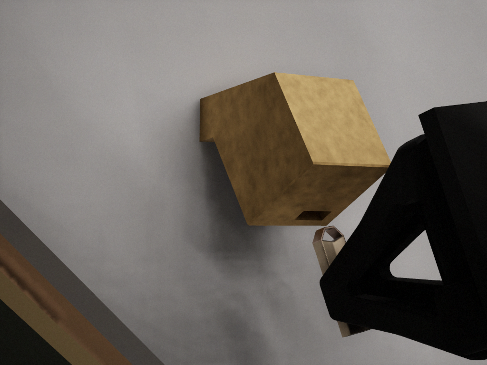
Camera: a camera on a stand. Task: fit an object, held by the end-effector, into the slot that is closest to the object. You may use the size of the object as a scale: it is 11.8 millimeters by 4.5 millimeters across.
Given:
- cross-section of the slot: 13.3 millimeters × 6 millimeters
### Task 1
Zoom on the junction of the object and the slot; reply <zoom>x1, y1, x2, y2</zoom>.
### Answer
<zoom>250, 180, 350, 280</zoom>
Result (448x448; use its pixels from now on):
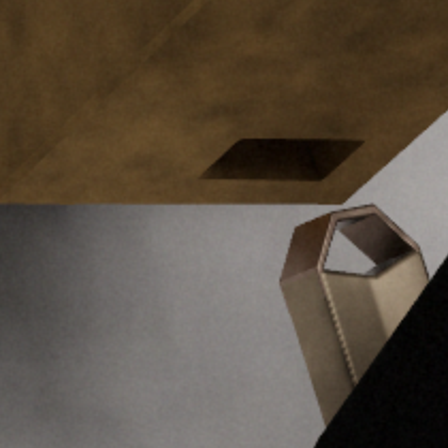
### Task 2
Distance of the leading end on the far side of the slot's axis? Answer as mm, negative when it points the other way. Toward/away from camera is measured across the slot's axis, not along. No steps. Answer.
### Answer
2
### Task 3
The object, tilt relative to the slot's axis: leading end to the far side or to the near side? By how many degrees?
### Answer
16° to the near side
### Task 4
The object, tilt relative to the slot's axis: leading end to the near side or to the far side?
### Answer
Near side
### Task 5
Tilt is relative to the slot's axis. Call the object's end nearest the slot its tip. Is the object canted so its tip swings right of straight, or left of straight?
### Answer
Right
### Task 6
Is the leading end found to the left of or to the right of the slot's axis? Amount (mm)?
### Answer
2 mm right
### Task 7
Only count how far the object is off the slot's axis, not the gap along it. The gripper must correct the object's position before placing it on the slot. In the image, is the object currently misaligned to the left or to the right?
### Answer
To the right
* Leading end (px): (334, 215)
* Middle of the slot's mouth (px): (281, 159)
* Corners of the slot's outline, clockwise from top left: (195, 179), (240, 138), (367, 139), (322, 180)
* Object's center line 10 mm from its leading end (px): (373, 339)
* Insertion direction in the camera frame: [-0.33, -0.84, 0.43]
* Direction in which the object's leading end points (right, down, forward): [-0.29, -0.94, 0.15]
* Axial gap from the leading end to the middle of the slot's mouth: 5 mm
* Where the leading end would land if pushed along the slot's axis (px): (309, 157)
